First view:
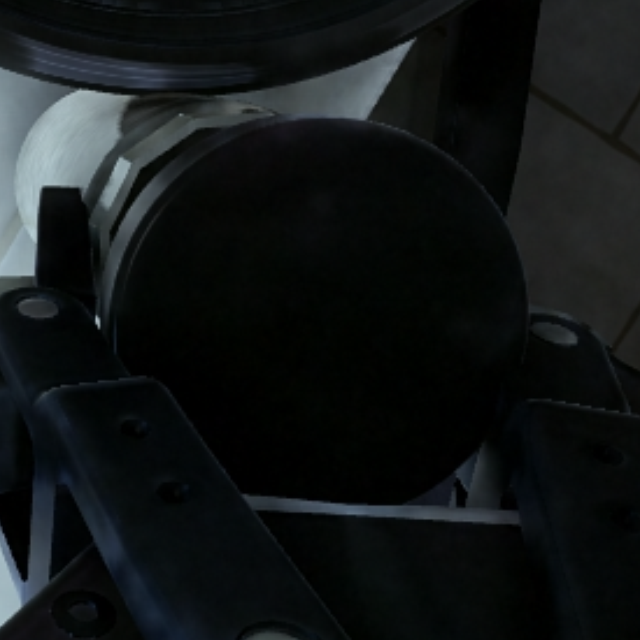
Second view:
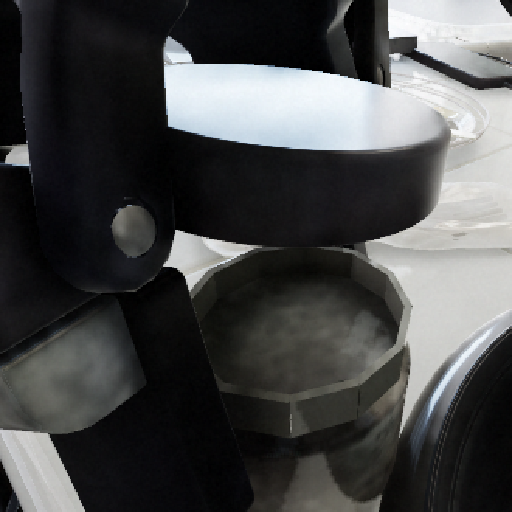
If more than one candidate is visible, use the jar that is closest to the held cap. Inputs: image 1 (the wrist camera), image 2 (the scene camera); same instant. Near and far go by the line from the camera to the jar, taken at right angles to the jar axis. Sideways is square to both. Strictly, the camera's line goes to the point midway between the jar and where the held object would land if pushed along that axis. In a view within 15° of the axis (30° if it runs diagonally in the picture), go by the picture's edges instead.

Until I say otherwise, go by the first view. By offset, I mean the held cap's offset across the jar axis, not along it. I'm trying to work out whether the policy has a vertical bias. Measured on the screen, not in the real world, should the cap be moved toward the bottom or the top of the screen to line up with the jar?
Top
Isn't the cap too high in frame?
No
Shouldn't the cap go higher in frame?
Yes
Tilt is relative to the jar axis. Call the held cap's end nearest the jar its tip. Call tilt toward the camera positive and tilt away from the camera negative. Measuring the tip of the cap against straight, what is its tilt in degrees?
-5°
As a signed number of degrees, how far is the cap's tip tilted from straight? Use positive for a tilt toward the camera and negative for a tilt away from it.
-5°
